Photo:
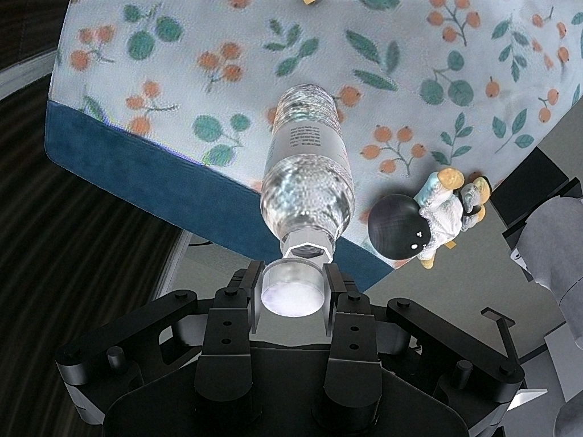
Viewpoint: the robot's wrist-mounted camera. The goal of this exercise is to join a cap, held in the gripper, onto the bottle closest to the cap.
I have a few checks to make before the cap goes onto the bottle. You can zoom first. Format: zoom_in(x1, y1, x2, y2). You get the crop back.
zoom_in(210, 210, 330, 330)
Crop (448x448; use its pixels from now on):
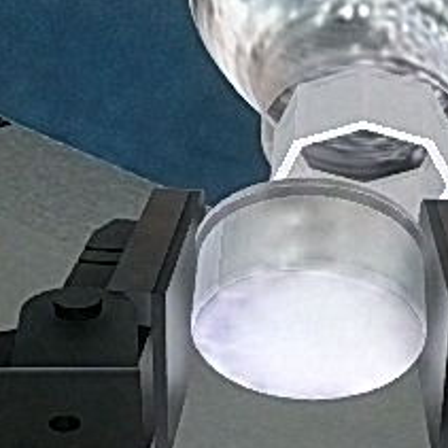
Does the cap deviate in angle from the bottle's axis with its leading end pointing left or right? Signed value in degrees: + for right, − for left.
-0.2
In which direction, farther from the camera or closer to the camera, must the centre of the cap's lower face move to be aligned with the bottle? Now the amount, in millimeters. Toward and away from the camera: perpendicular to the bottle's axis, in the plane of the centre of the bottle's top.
closer, 2.7 mm
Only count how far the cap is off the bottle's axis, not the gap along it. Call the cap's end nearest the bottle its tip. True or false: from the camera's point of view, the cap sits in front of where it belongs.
False
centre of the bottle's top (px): x=364, y=186
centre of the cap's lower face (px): x=310, y=256
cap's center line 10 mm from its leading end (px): x=308, y=316
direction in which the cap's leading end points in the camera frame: [0.03, -0.64, 0.77]
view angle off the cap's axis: 50.9°
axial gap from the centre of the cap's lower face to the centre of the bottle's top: 10.2 mm
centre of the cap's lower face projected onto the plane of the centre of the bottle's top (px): x=313, y=198
